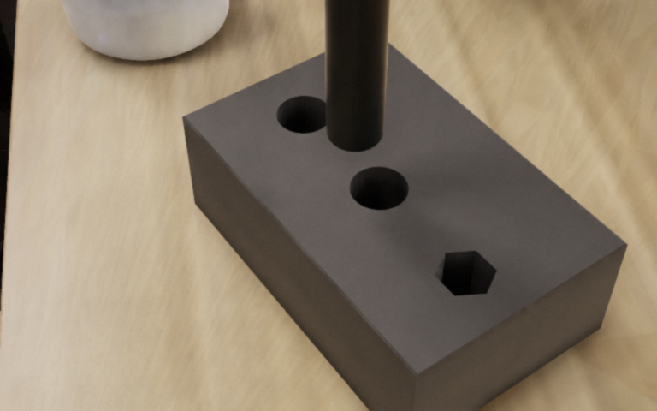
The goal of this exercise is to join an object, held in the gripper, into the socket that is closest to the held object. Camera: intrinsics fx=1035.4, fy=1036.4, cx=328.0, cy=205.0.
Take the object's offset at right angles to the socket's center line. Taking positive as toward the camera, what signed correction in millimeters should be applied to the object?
-2.0 mm
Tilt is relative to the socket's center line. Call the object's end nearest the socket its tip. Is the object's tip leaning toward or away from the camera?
It's leaning away from the camera.
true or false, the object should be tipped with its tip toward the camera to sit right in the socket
true
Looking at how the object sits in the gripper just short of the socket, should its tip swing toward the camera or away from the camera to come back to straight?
Its tip should swing 2.5° toward the camera.
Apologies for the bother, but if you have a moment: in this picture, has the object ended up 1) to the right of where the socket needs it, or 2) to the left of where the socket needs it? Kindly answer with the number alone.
2
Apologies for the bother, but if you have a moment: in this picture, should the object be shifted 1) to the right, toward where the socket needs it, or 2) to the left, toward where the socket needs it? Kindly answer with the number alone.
1
